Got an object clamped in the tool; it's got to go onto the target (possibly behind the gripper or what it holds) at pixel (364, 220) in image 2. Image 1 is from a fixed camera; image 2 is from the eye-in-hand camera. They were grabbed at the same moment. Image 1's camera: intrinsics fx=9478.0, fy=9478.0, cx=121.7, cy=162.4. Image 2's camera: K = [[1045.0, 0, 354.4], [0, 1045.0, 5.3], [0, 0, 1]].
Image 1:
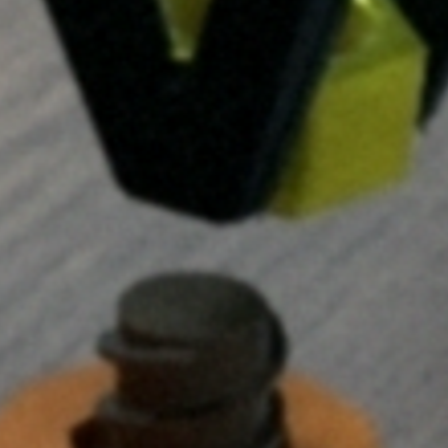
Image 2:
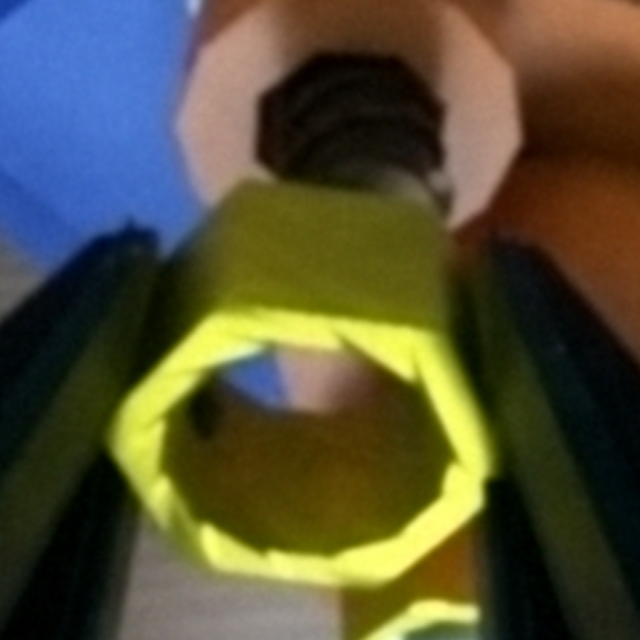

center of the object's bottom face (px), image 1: (248, 150)
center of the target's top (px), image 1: (193, 303)
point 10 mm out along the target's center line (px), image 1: (196, 218)
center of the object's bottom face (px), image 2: (315, 317)
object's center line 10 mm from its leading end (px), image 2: (309, 399)
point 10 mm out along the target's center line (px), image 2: (369, 286)
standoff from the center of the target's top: 16.5 mm
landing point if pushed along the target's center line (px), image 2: (313, 203)
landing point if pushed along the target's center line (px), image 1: (243, 291)

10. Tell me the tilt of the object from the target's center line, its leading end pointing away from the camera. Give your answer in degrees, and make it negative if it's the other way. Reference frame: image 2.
4

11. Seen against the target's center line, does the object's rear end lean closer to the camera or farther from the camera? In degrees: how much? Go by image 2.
4° closer

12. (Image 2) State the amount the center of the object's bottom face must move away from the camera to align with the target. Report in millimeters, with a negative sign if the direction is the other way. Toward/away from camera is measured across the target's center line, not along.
2.7

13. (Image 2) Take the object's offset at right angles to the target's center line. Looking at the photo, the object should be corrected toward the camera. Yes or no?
No

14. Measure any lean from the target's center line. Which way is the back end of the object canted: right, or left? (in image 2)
It's canted left.

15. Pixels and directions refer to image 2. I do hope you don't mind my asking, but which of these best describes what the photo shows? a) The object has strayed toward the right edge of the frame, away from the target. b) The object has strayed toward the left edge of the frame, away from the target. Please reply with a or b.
b

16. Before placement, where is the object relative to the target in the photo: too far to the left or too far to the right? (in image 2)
It's too far to the left.
